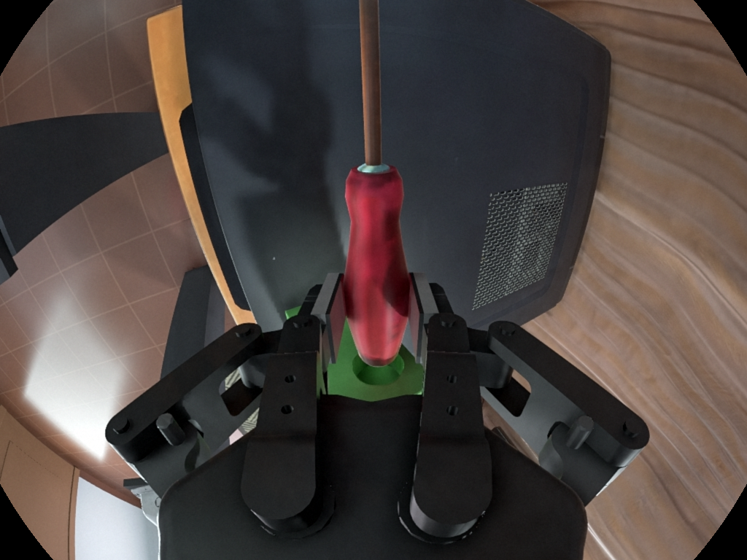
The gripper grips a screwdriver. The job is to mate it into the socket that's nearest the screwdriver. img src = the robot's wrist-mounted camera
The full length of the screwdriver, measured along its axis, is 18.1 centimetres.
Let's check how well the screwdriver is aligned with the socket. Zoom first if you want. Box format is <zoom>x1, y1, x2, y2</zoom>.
<zoom>260, 200, 490, 430</zoom>
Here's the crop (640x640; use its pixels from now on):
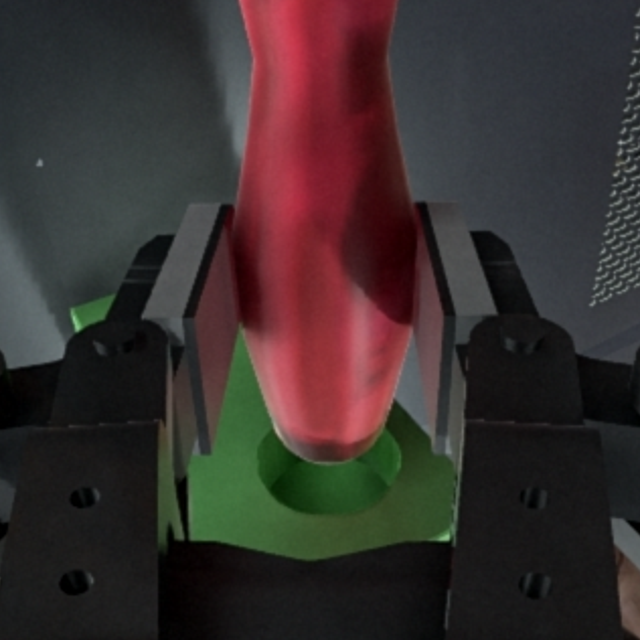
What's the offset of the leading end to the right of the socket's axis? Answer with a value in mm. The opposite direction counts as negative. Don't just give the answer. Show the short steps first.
Leading end at (329, 435), socket at (327, 457)
Gap along the axis ≈ 3.0 mm
Pushed straight in, it lands at (329, 445)
Its miss has a component of 2.5 px to the right
Scale that way ≈ 5.1 px/mm
Offset = 2.5 / 5.1 = 0.5 mm
Answer: 0.5
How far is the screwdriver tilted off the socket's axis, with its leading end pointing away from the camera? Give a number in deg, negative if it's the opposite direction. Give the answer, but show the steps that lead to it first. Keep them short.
Leading end at (329, 435)
50 mm back along its center line: (324, 225)
If it were straight, that would be at (324, 222)
The difference has a component of 3.3 px nearer to the camera
At about 3.58 px/mm, that's 3.3 / 3.58 = 0.9 mm
Its rear end leans asin(0.9 / 50) = 1° that way, so its leading end points further from the camera
Answer: 1
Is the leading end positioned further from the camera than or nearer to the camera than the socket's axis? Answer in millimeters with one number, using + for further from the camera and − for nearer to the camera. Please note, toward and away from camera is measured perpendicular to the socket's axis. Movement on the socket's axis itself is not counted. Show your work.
Leading end at (329, 435), socket at (327, 457)
Gap along the axis ≈ 3.0 mm
Pushed straight in, it lands at (329, 445)
Its miss has a component of 12.7 px further from the camera
Scale that way ≈ 3.85 px/mm
Offset = 12.7 / 3.85 = 3.3 mm
Answer: 3.3
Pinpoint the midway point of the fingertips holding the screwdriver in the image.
(324, 274)
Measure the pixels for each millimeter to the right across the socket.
5.1
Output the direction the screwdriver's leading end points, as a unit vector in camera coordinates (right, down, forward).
[0.03, 0.82, 0.57]
